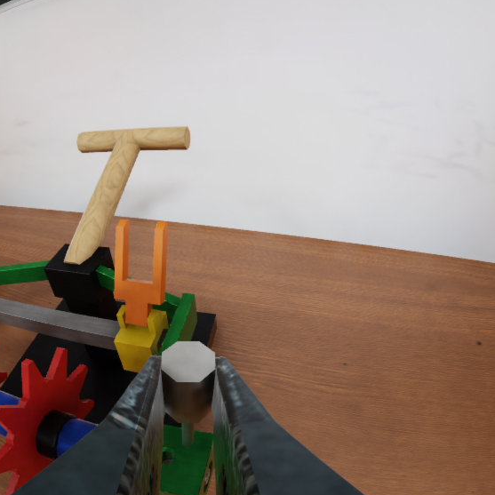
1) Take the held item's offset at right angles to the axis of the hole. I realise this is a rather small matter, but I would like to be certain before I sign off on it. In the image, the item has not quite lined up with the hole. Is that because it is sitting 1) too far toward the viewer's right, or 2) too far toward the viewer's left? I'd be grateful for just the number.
1

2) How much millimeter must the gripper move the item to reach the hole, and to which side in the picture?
9 mm to the left

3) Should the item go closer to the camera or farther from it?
Closer

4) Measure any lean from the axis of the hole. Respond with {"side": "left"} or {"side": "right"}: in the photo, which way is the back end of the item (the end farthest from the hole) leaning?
{"side": "right"}

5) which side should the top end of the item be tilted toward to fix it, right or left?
left

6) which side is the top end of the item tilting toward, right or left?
right
